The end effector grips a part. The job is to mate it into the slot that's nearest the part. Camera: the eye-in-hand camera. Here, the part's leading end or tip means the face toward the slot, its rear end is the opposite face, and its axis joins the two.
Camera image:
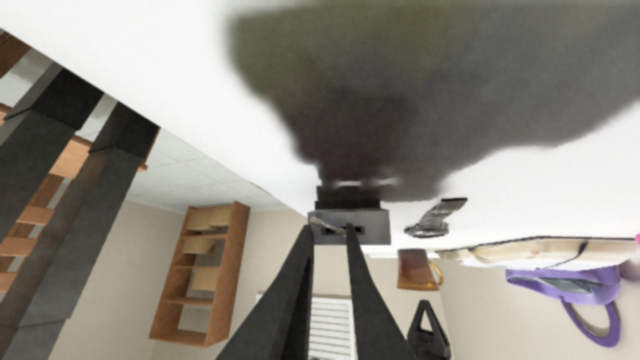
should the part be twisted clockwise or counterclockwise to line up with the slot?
counterclockwise
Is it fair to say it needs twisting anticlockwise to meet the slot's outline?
Yes
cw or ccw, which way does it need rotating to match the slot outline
ccw
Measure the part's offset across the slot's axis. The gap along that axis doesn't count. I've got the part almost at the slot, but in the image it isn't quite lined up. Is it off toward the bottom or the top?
top
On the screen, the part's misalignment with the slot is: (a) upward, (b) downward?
(a) upward
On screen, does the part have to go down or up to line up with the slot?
Down
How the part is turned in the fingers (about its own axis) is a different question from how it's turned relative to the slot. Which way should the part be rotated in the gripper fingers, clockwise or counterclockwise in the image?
Counterclockwise
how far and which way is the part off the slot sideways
7.0 mm left
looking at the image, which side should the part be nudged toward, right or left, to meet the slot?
right
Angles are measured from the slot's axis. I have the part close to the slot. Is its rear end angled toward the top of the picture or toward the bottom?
Top
